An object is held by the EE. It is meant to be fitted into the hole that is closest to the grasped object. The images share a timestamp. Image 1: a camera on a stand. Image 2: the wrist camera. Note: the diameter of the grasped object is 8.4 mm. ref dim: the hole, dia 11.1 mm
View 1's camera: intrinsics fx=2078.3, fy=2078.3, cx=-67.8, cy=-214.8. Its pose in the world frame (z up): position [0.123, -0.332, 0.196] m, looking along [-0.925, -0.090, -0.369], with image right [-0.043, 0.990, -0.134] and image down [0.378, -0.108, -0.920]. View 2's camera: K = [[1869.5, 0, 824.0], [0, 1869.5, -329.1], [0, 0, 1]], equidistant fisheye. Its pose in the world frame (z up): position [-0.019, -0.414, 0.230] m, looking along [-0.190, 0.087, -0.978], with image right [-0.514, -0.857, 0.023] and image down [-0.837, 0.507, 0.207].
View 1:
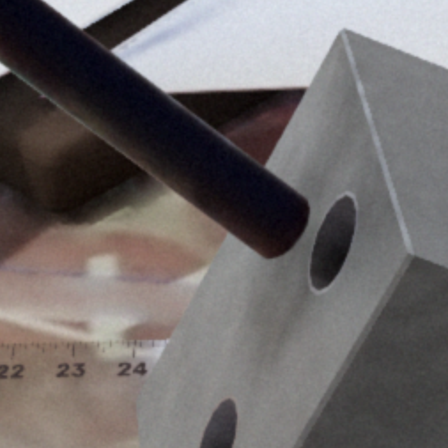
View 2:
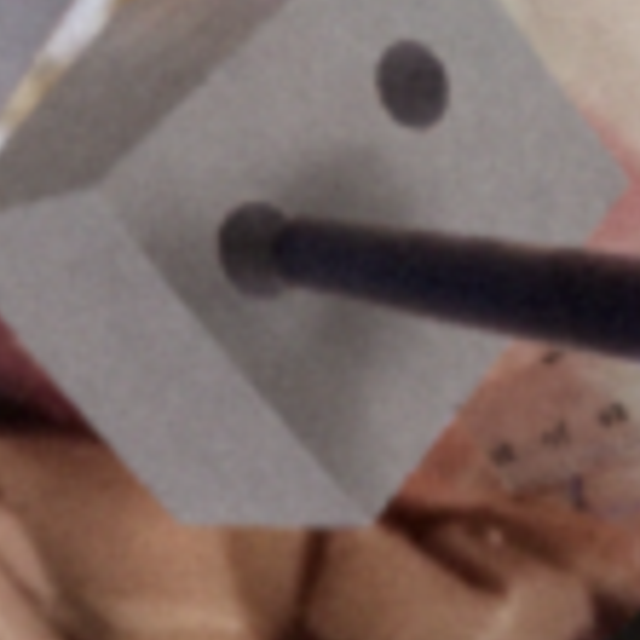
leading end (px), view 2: (305, 251)
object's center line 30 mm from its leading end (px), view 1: (87, 81)
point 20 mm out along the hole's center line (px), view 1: (170, 181)
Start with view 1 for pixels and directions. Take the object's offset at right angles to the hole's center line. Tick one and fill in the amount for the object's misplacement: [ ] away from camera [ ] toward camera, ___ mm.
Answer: Away from camera, 2.9 mm
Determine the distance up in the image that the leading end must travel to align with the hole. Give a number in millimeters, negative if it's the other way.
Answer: 0.5
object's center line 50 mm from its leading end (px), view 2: (513, 289)
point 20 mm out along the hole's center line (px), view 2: (367, 228)
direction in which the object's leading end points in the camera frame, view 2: [-0.59, 0.21, 0.78]
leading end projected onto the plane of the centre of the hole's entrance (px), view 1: (322, 243)
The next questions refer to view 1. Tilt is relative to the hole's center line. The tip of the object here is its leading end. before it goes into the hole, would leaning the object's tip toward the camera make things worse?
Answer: no
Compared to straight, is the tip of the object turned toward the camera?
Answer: No
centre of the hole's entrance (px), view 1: (332, 242)
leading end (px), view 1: (286, 229)
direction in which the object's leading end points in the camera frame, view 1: [0.77, 0.59, 0.23]
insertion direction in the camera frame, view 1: [0.92, 0.37, 0.11]
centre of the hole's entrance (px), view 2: (260, 250)
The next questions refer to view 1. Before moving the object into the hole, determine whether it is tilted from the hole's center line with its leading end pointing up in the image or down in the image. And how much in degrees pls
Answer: down, 14°
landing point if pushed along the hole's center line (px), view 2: (283, 256)
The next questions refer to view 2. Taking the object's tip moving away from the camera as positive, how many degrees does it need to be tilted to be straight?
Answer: -16°
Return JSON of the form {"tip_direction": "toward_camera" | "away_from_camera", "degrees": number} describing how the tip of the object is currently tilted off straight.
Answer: {"tip_direction": "away_from_camera", "degrees": 16}
